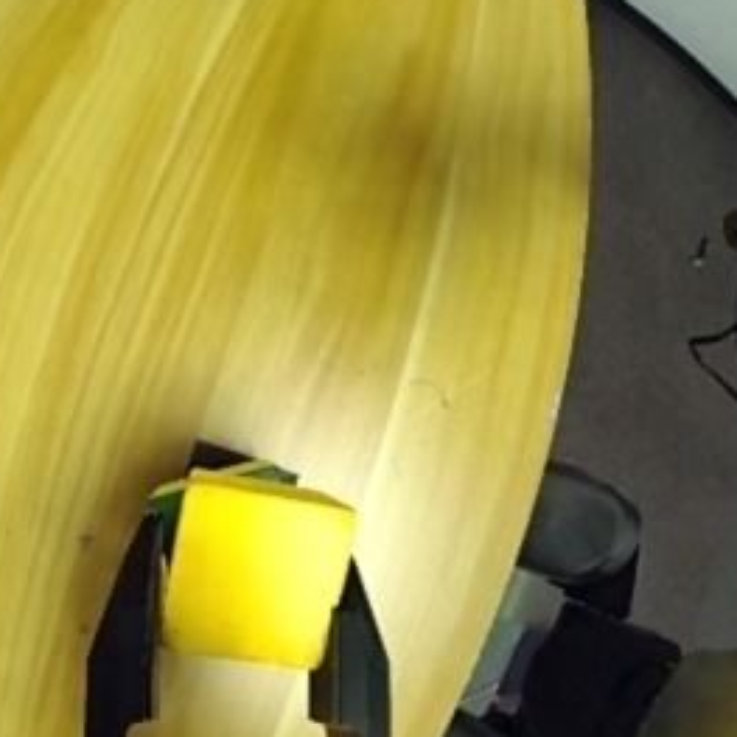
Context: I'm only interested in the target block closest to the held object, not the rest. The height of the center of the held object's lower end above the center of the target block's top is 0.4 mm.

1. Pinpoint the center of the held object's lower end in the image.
(245, 544)
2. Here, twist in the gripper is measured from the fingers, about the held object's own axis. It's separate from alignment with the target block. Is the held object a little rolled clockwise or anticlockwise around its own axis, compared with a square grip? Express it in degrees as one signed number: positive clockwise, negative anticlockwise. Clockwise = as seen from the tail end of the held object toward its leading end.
+7
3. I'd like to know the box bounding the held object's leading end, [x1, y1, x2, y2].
[169, 466, 321, 616]
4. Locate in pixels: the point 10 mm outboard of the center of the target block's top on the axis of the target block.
(232, 553)
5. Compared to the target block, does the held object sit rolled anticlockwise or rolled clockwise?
Clockwise
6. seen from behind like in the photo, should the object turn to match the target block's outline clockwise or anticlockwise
anticlockwise
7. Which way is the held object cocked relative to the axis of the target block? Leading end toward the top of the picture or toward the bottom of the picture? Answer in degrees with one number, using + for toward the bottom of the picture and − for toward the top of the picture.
-1
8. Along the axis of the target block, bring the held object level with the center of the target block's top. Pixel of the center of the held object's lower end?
(245, 544)
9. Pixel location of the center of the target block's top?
(230, 546)
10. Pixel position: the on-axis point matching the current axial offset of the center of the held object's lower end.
(230, 546)
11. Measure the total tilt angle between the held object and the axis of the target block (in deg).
1
